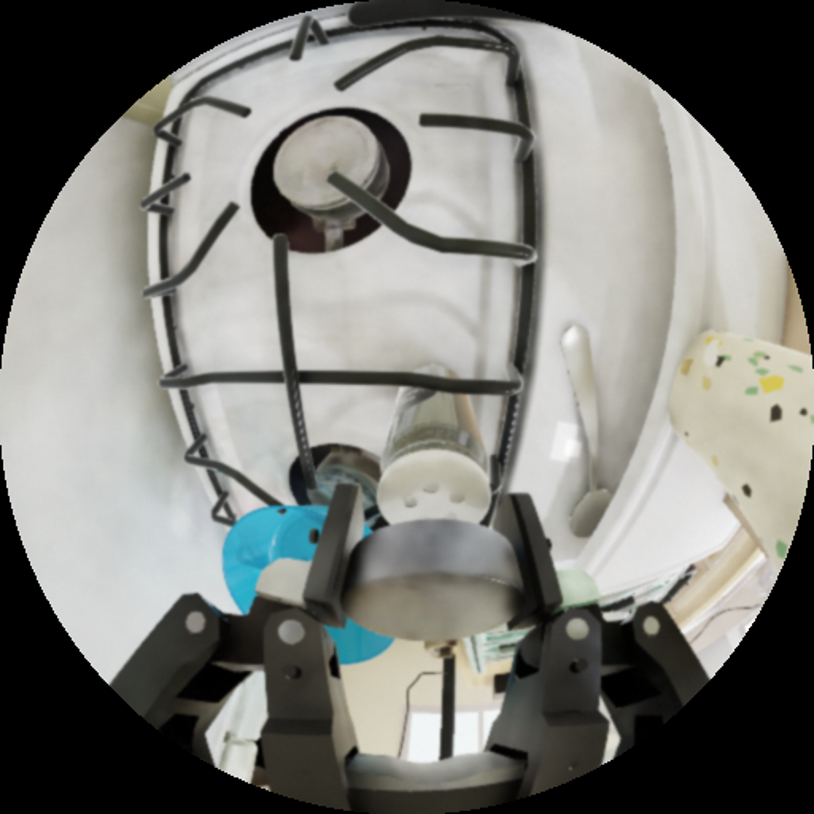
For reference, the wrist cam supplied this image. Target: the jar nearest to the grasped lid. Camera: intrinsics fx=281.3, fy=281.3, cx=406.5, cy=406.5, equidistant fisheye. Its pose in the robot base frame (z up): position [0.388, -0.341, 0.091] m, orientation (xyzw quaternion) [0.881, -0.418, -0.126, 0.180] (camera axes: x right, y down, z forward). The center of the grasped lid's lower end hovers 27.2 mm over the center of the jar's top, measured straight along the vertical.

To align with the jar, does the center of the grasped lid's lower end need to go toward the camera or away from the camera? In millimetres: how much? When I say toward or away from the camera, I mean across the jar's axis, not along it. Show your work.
Leading end at (432, 570), jar at (434, 505)
Gap along the axis ≈ 27.2 mm
Pushed straight on, it lands at (432, 501)
Its miss has a component of 4.7 px toward the camera
Scale that way ≈ 2.09 px/mm
Offset = 4.7 / 2.09 = 2.2 mm
=> 2.2 mm away

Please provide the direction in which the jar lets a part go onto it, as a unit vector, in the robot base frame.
[0.00, 0.00, -1.00]

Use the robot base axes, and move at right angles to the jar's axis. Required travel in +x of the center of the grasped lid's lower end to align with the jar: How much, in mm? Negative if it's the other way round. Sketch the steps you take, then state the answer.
Move right ≈ 0.4 mm, along [0.67, -0.75, 0.00]
Move away from the camera ≈ 2.3 mm, along [-0.75, -0.67, 0.00]
x: 0.4 × 0.67 + 2.3 × -0.75 = -1.5 mm
=> -1.5

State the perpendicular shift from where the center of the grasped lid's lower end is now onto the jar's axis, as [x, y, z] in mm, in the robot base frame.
[-1.4, -1.8, 0.0]
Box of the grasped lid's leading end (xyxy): [349, 516, 514, 603]
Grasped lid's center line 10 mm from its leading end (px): (432, 602)
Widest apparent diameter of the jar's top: 115 px
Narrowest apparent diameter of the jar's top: 81 px
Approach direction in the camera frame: [0.07, -0.42, 0.90]
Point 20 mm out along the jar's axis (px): (433, 553)
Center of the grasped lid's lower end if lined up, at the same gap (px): (433, 574)
